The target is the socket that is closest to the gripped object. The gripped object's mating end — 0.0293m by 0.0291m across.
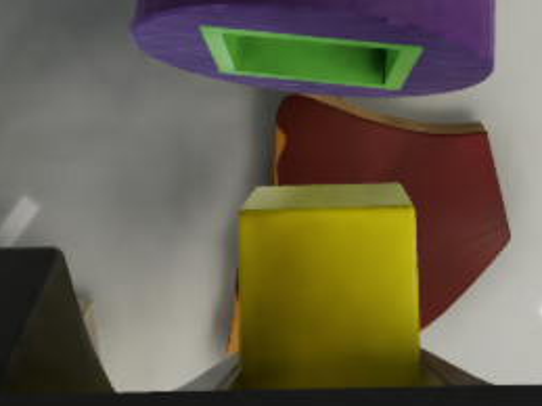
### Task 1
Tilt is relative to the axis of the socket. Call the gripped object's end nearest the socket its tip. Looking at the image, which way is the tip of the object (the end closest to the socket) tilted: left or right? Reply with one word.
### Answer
left
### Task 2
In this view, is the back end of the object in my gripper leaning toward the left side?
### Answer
No
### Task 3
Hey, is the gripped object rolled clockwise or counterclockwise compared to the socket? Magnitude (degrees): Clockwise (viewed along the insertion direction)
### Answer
2° counterclockwise
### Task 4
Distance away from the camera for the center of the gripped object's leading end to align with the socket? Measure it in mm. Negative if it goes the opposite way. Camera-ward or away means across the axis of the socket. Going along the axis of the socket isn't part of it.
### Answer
-5
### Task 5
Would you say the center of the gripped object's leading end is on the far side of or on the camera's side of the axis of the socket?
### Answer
far side
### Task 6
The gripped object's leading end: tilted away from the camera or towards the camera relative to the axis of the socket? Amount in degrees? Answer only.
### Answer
12° towards
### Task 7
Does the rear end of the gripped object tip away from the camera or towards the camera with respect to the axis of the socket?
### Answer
away
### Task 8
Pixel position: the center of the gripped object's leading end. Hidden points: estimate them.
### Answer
(327, 195)
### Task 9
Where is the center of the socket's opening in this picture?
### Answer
(310, 61)
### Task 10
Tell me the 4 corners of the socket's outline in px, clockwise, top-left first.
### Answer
(221, 33), (401, 50), (384, 85), (235, 70)
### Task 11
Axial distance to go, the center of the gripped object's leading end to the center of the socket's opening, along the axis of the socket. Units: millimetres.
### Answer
23 mm
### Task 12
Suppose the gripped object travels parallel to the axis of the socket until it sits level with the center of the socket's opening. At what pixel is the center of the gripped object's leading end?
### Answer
(337, 70)
